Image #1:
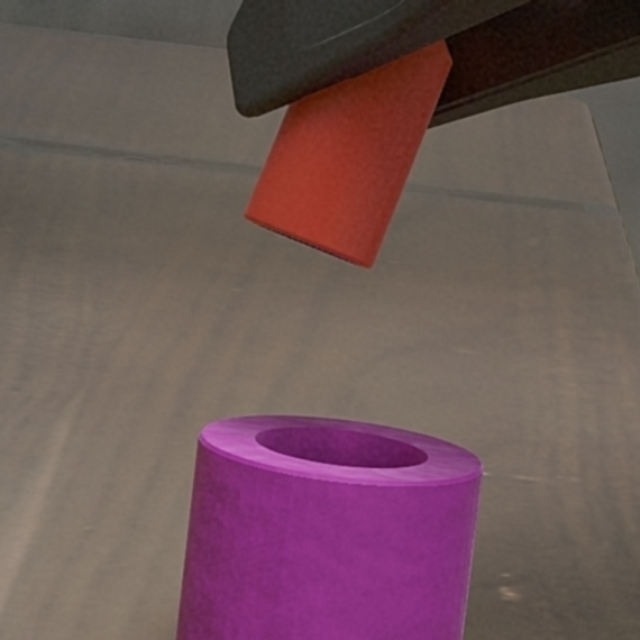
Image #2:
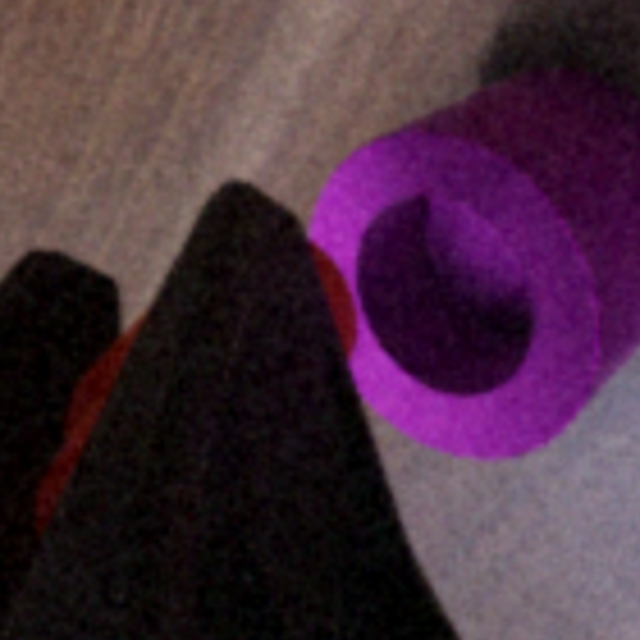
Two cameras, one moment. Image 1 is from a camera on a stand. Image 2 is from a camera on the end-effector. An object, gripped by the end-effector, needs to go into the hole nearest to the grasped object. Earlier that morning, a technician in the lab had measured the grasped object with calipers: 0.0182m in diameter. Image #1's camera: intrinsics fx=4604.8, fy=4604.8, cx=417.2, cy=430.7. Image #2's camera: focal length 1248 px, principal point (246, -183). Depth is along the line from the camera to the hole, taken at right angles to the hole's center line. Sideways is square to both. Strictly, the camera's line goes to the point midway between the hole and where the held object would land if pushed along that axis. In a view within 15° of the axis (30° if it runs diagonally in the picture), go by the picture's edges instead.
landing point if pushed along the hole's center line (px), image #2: (397, 236)
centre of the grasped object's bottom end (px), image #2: (271, 312)
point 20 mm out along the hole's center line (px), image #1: (359, 297)
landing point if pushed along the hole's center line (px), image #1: (284, 437)
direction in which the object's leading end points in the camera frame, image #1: [-0.38, 0.93, 0.02]
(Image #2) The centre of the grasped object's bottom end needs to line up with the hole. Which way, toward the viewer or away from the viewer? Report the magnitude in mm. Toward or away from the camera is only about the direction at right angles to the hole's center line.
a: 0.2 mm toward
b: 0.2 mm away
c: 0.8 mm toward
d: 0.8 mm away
c
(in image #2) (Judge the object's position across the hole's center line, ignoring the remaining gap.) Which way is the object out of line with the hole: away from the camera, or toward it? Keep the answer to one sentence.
It is out of line away from the camera.
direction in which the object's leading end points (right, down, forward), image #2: [0.31, -0.01, 0.95]
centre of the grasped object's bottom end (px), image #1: (306, 244)
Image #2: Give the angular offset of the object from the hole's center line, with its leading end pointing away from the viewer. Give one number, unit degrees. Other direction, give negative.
15
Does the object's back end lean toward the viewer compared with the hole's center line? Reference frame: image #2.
yes
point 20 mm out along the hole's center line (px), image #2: (348, 360)
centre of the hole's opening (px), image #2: (440, 294)
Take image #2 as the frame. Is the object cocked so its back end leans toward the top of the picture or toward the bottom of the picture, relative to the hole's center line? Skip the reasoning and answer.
down
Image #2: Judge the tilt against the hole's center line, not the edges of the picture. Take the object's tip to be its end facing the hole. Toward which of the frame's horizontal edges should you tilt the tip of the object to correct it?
Toward the bottom edge
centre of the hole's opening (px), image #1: (341, 447)
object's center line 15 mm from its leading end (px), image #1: (349, 137)
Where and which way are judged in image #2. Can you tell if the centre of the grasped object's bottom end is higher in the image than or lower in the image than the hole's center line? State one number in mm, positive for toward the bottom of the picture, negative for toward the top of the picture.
-7.9
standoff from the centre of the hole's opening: 25.8 mm
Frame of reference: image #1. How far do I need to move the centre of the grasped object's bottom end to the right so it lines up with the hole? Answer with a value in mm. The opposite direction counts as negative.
7.6
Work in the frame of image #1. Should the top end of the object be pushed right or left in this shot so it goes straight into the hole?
Left.
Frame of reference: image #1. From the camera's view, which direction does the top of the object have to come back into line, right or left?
Left
